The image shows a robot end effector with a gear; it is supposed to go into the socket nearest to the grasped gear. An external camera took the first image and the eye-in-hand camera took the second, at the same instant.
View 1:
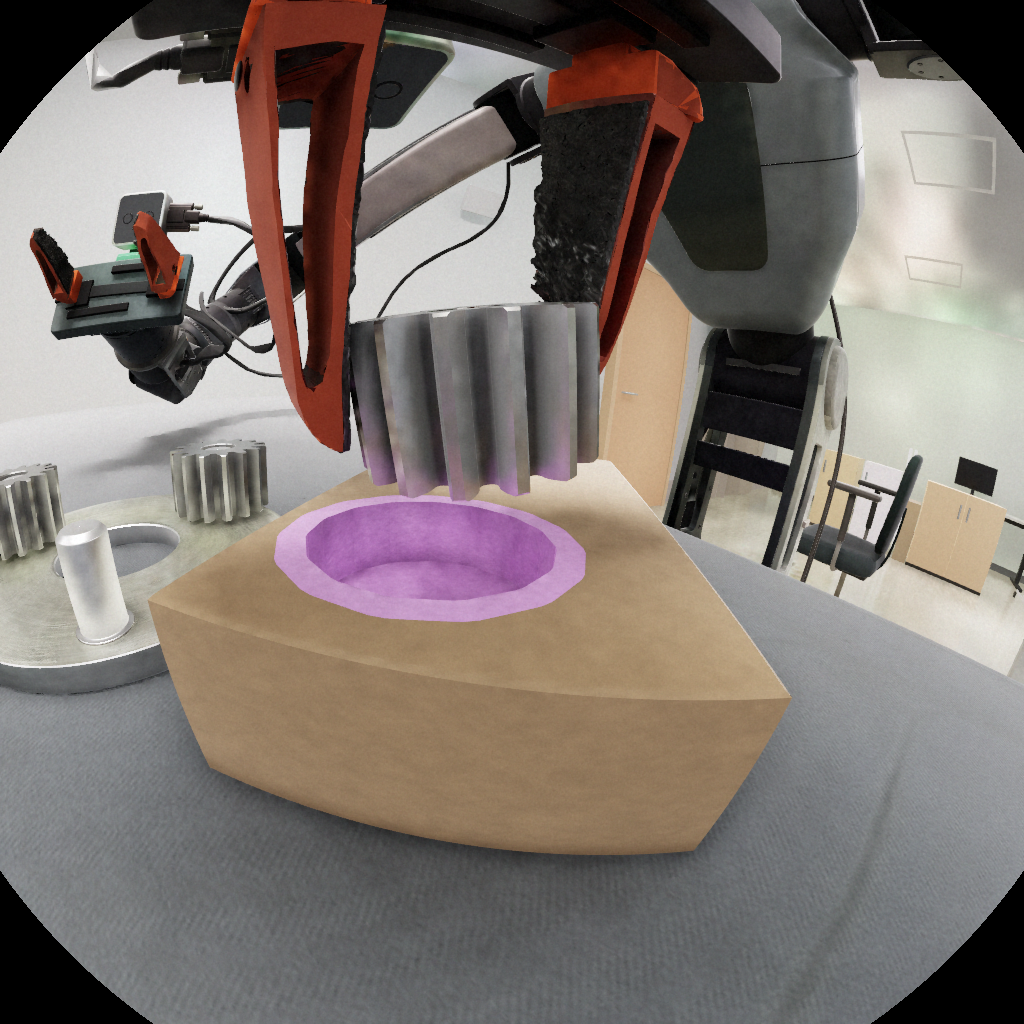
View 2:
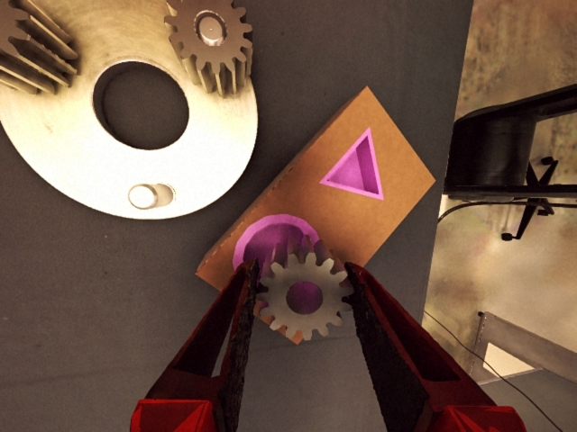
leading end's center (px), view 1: (481, 449)
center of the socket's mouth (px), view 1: (431, 537)
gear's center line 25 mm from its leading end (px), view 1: (469, 309)
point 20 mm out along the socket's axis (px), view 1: (437, 428)
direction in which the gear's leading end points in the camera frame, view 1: [0.06, 0.88, 0.48]
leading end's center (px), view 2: (301, 270)
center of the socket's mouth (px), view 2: (280, 259)
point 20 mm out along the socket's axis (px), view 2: (287, 272)
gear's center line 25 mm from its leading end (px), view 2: (304, 297)
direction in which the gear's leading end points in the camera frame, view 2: [0.01, -0.18, 0.98]
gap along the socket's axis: 16.4 mm
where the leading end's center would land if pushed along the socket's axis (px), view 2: (293, 260)
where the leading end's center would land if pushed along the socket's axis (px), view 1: (474, 534)

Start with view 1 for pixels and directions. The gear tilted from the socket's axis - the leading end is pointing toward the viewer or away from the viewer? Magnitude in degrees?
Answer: away, 10.4°

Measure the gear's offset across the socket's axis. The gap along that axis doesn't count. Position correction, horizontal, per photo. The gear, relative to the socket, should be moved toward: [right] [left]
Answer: Left

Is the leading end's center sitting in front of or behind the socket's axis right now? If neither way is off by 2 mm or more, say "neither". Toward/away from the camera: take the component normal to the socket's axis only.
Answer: behind

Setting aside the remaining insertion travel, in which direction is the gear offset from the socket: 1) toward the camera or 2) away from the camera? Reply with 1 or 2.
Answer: 2
